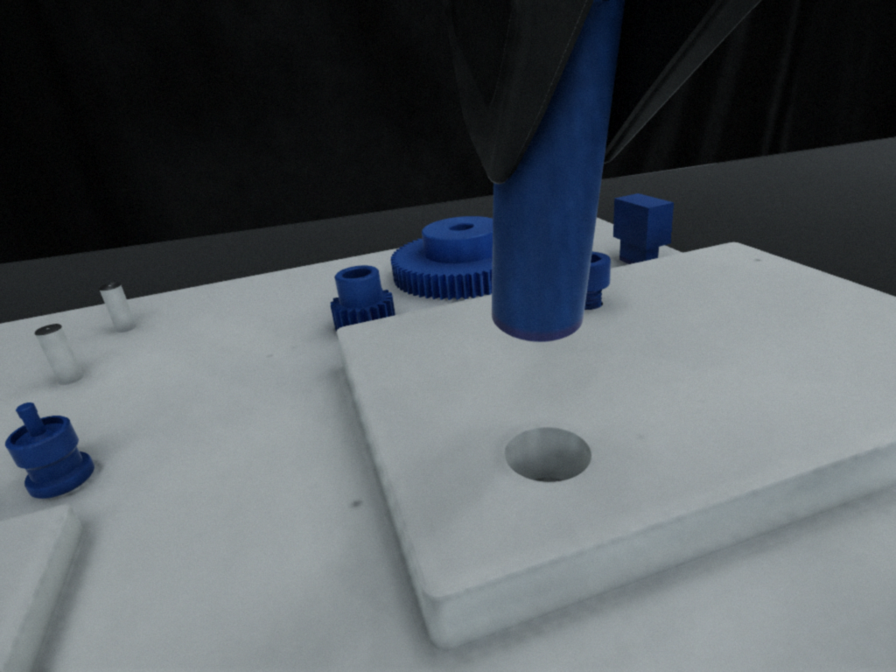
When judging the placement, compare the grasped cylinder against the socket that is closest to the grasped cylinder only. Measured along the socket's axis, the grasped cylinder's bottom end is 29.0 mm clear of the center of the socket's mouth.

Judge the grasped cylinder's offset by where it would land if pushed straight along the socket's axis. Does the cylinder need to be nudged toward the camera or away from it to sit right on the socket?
Toward it
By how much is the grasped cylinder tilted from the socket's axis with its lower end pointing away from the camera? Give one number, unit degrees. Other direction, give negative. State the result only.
+9.1
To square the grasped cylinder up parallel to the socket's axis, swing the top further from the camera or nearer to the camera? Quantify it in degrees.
further, 9.1 deg
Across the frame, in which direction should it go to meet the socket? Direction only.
right
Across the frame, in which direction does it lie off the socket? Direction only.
left
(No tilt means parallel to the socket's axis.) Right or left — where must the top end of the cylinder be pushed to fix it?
It must be pushed to the left.
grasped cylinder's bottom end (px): (536, 316)
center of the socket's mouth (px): (547, 452)
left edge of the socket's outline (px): (504, 452)
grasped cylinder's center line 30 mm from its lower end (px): (548, 148)
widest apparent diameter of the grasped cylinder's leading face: 91 px
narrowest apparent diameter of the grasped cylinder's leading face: 50 px
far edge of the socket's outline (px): (546, 427)
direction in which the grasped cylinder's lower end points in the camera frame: [0.03, 0.81, 0.59]
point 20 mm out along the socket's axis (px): (545, 365)
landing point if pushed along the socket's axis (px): (540, 447)
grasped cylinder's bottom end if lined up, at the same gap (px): (544, 320)
